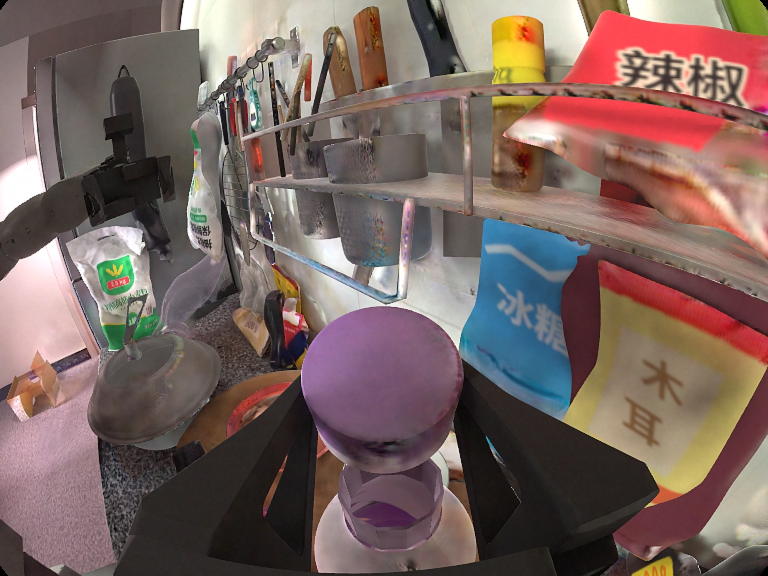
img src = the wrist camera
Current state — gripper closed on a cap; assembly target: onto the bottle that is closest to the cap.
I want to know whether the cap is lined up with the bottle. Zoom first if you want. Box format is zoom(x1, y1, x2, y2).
zoom(210, 226, 560, 576)
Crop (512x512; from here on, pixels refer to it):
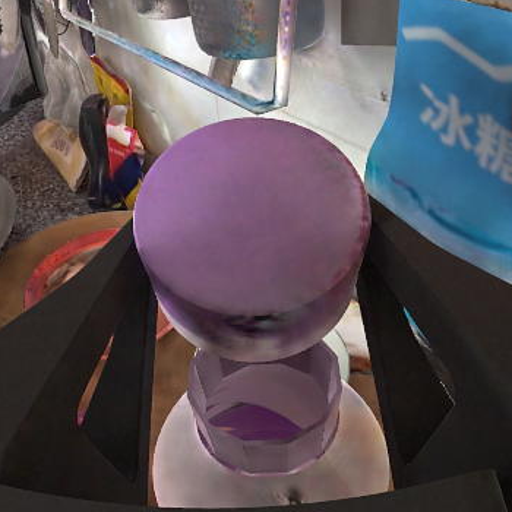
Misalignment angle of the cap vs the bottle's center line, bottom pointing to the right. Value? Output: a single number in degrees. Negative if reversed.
-1
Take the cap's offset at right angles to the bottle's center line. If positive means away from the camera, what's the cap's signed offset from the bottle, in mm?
+12 mm
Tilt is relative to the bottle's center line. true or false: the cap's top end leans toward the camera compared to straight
true
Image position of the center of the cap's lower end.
[254, 264]
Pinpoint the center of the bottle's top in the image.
[263, 377]
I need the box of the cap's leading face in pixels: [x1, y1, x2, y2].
[153, 181, 356, 362]
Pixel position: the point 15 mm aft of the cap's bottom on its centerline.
[252, 234]
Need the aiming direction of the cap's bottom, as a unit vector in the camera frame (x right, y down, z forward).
[0.02, 0.72, 0.70]
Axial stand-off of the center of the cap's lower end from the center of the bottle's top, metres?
0.035 m
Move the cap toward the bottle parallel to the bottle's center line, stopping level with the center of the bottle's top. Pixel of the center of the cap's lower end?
[261, 342]
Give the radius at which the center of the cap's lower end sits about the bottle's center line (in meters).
0.012
